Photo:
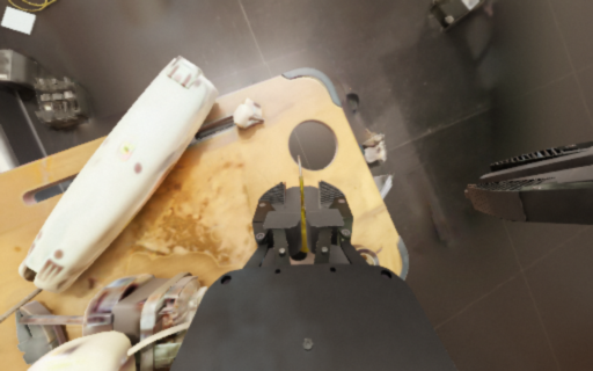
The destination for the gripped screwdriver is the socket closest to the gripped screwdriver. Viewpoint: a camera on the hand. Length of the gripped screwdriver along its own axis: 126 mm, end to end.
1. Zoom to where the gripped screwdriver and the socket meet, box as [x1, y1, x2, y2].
[250, 180, 370, 300]
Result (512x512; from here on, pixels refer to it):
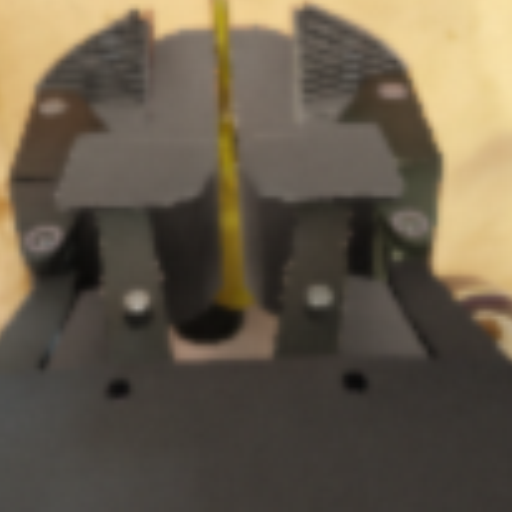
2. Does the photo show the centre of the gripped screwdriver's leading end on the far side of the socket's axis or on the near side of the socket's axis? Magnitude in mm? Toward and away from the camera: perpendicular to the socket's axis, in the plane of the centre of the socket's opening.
Hard to tell from this view: probably between 6.0 mm to the far side and 17.0 mm to the far side. A closer look or another angle would help.
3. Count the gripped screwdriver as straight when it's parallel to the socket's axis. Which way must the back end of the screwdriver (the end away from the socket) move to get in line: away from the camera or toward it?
Away from the camera
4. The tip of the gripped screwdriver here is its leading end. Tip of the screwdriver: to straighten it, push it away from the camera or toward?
Toward
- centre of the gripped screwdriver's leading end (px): x=237, y=289
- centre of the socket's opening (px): x=208, y=319
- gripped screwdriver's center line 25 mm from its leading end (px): x=233, y=226
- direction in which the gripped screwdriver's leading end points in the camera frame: [0.07, 0.91, 0.41]
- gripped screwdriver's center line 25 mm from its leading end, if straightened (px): x=231, y=219
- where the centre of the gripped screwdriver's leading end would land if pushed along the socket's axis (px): x=237, y=295
